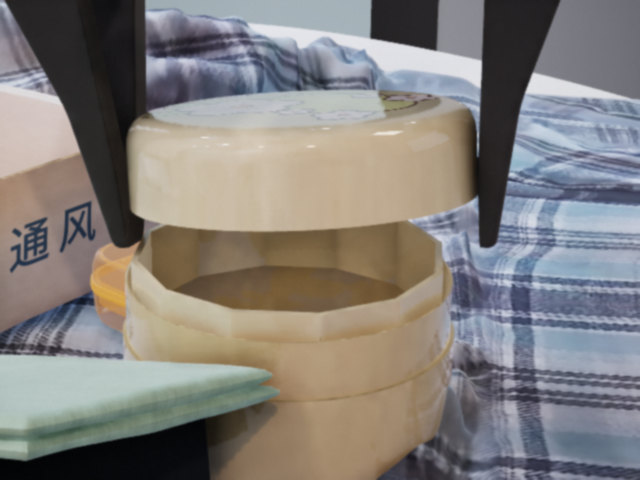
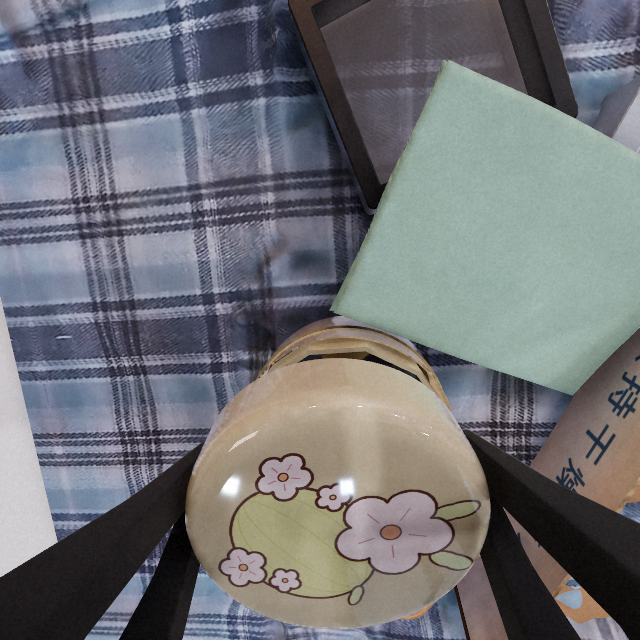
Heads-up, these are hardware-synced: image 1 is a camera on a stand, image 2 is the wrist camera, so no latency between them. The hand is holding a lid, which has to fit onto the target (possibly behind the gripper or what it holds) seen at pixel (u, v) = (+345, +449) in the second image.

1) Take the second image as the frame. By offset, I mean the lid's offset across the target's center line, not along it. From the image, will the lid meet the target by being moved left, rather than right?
No
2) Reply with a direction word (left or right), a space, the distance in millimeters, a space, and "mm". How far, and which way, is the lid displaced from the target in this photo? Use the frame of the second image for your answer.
left 2.8 mm
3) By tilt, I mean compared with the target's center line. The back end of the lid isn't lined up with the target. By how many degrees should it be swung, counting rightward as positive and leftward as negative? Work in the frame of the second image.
-5.2°
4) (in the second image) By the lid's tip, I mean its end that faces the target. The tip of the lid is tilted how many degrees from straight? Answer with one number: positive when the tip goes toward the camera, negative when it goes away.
+8.7°
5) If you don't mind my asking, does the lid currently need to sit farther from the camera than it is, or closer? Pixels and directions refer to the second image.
closer
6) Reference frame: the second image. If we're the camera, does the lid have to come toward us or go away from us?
toward us
